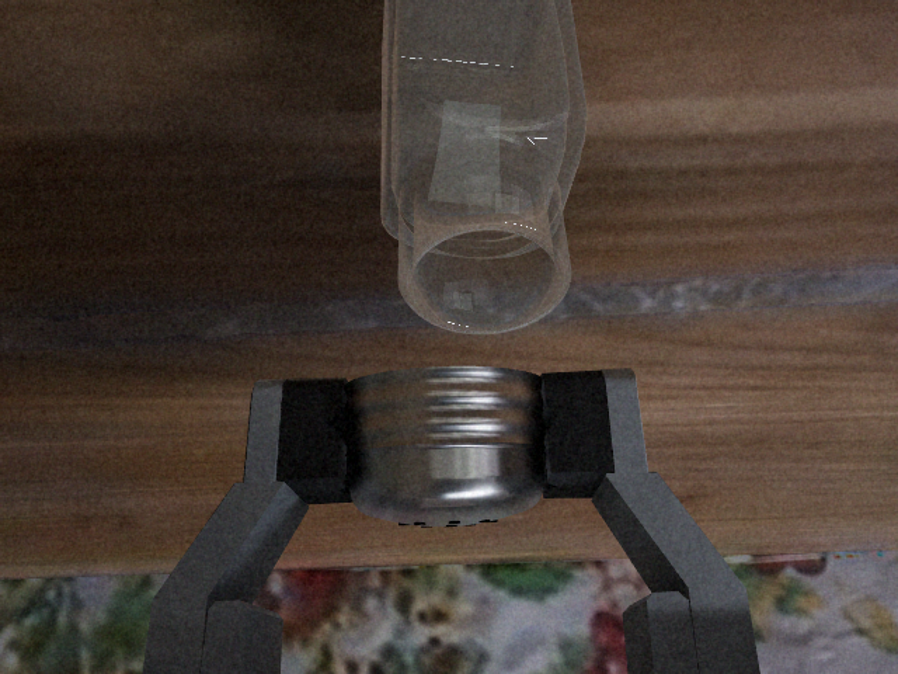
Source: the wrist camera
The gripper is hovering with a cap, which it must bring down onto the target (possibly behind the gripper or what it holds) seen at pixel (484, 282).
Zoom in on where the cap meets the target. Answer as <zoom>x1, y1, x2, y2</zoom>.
<zoom>230, 0, 760, 530</zoom>
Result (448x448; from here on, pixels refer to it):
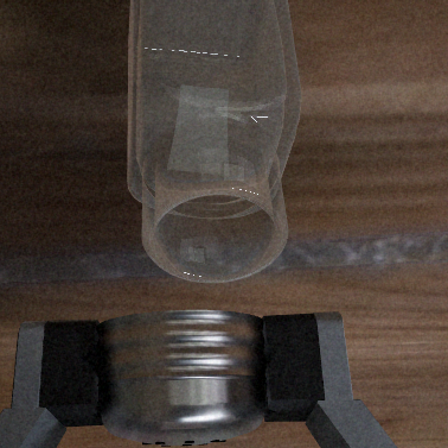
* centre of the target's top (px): [215, 238]
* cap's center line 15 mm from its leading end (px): [183, 405]
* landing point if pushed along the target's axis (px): [179, 256]

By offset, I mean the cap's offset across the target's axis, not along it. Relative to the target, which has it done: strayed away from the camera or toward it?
away

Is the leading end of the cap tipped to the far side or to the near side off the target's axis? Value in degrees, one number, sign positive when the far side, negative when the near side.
-23

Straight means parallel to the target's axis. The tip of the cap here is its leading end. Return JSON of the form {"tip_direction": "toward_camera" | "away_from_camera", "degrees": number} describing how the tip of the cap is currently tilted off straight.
{"tip_direction": "toward_camera", "degrees": 23}

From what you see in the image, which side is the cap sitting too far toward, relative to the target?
The left

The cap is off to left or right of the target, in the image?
Left
